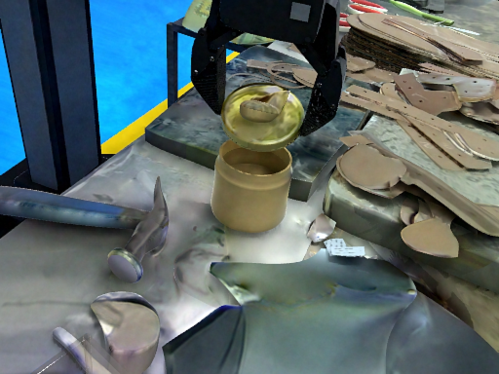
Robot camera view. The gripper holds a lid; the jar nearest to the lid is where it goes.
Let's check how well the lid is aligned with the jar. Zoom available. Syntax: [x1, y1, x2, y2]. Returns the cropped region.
[180, 40, 340, 200]
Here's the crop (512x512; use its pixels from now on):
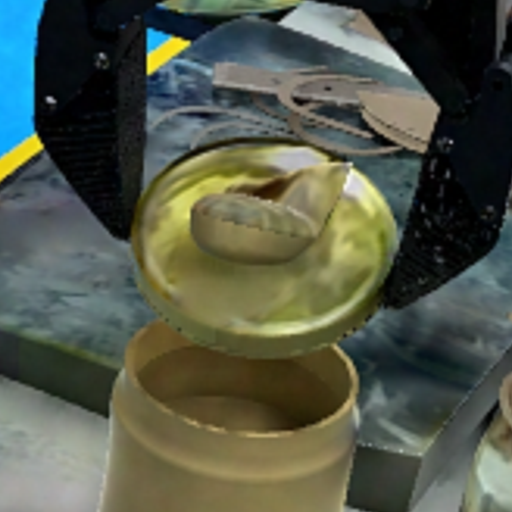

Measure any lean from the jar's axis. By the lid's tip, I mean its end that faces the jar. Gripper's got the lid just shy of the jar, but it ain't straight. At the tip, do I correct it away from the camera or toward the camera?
Toward

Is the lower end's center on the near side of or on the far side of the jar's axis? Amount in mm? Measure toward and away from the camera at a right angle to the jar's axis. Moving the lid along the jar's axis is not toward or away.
0 mm

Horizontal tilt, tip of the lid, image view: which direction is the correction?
Left

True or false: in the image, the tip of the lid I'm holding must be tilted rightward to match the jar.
False

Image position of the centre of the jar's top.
(242, 367)

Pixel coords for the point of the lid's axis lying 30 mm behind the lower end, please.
(268, 186)

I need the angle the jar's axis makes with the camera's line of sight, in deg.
57 degrees

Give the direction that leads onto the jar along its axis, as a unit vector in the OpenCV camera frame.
[-0.12, 0.79, 0.60]

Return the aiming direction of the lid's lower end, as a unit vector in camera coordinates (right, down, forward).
[-0.03, 0.54, 0.84]

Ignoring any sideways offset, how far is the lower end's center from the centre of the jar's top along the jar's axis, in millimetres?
44 mm

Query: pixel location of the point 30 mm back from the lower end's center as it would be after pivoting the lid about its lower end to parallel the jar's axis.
(276, 166)

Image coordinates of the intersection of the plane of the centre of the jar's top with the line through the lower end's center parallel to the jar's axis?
(244, 367)
